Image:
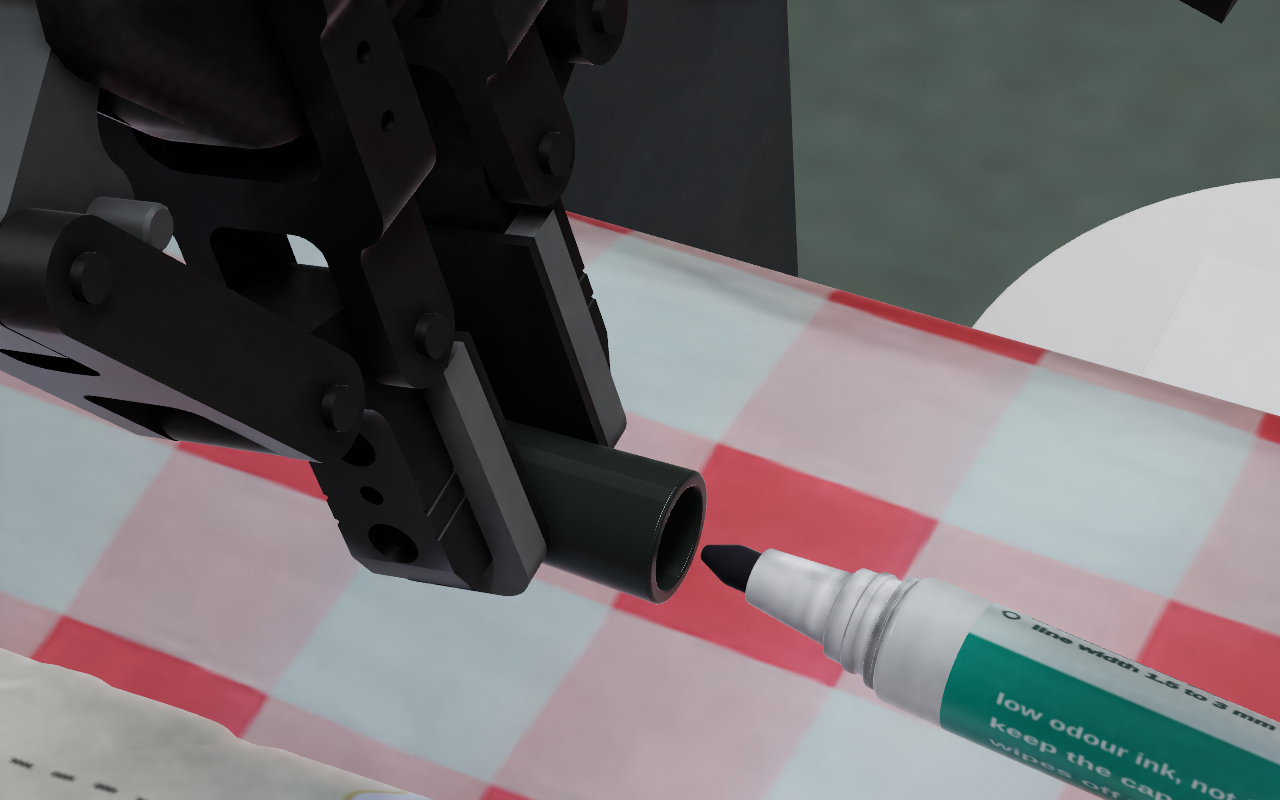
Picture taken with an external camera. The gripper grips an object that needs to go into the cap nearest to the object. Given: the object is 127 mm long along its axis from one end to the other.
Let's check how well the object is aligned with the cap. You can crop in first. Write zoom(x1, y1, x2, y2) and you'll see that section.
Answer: zoom(630, 390, 930, 690)
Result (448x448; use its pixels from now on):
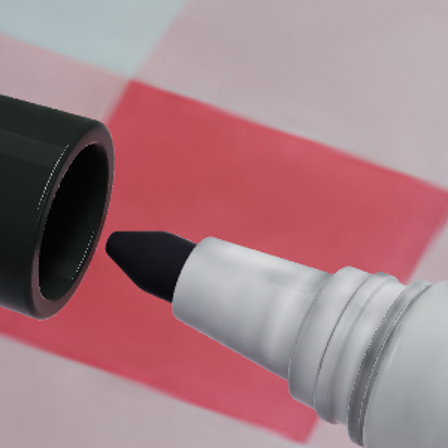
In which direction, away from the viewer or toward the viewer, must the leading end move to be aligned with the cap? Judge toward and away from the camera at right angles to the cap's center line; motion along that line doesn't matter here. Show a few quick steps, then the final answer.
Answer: Leading end at (109, 241), cap at (73, 221)
Gap along the axis ≈ 1.8 mm
Pushed straight in, it lands at (88, 234)
Its miss has a component of 18.5 px away from the viewer
Scale that way ≈ 3.84 px/mm
Offset = 18.5 / 3.84 = 4.8 mm
So: toward
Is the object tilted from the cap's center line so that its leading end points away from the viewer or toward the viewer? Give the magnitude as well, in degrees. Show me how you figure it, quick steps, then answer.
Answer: Leading end at (109, 241)
20 mm back along its center line: (332, 337)
If it were straight, that would be at (342, 314)
The difference has a component of 1.4 px toward the viewer
At about 3.34 px/mm, that's 1.4 / 3.34 = 0.4 mm
Its rear end leans asin(0.4 / 20) = 1° that way, so its leading end points away from the viewer
So: 1° away
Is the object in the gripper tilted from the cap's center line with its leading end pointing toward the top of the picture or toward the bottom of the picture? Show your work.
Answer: Leading end at (109, 241)
20 mm back along its center line: (332, 337)
If it were straight, that would be at (342, 314)
The difference has a component of 24.0 px toward the bottom of the picture
At about 12.79 px/mm, that's 24.0 / 12.79 = 1.9 mm
Its rear end leans asin(1.9 / 20) = 5° that way, so its leading end points toward the top of the picture
So: up
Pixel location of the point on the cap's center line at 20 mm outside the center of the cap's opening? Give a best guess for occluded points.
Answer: (307, 295)
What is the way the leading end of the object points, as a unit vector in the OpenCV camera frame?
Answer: [-0.87, -0.36, 0.34]
